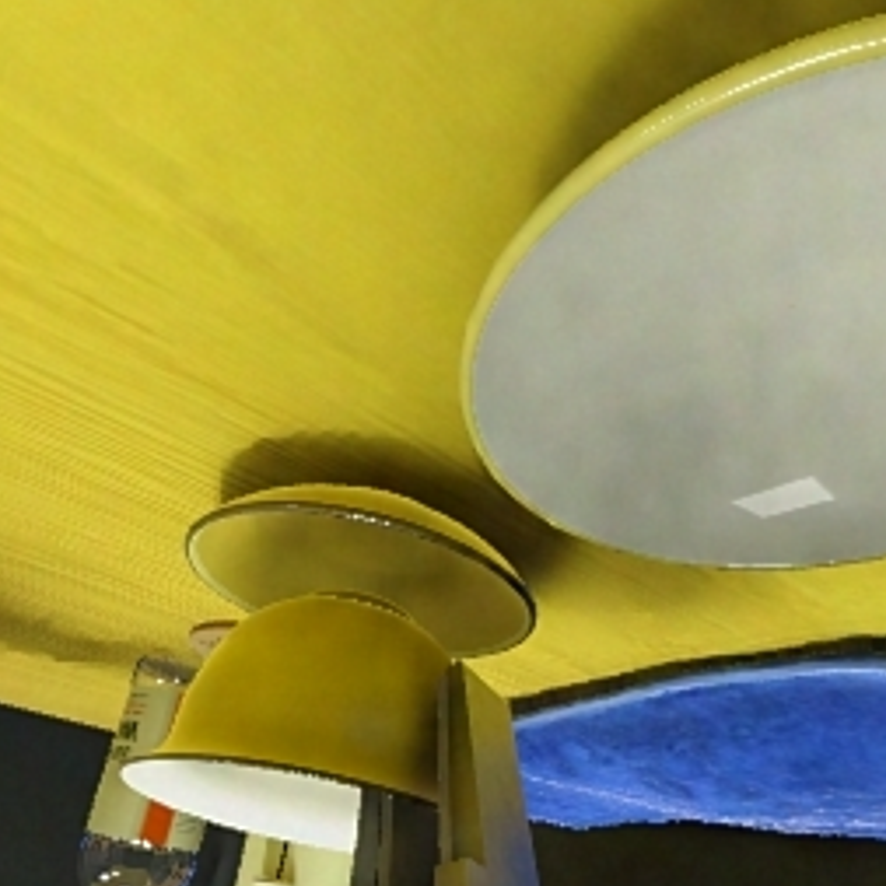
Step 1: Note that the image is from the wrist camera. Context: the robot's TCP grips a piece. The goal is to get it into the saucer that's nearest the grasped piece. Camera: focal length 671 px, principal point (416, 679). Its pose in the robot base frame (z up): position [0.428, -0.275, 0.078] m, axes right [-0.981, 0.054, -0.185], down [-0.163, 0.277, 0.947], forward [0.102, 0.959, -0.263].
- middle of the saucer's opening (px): (361, 601)
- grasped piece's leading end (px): (357, 620)
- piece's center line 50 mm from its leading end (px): (315, 796)
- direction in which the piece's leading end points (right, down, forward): [0.17, -0.91, 0.39]
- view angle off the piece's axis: 63 degrees
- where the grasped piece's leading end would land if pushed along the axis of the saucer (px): (361, 606)
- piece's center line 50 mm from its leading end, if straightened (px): (317, 800)
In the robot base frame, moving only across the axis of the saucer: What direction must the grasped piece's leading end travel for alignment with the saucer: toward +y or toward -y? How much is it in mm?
Unclear from this view: somewhere between 7.0 mm -y and 4.0 mm +y. I'd look again from closer, or from another side.
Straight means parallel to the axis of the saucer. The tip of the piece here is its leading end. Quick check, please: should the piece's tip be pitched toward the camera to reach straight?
Yes
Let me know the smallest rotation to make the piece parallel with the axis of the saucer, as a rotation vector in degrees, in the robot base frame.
[-7, 1, 0]
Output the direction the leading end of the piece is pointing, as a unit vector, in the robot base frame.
[0.02, 0.13, -0.99]
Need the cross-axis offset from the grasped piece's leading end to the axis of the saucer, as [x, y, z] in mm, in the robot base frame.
[-0.7, -3.7, 0.0]
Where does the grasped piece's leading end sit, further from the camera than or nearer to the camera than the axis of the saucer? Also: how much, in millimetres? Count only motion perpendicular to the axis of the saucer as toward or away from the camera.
Hard to tell from this view: somewhere between 4.0 mm nearer and 8.0 mm further. I'd look again from closer, or from another side.
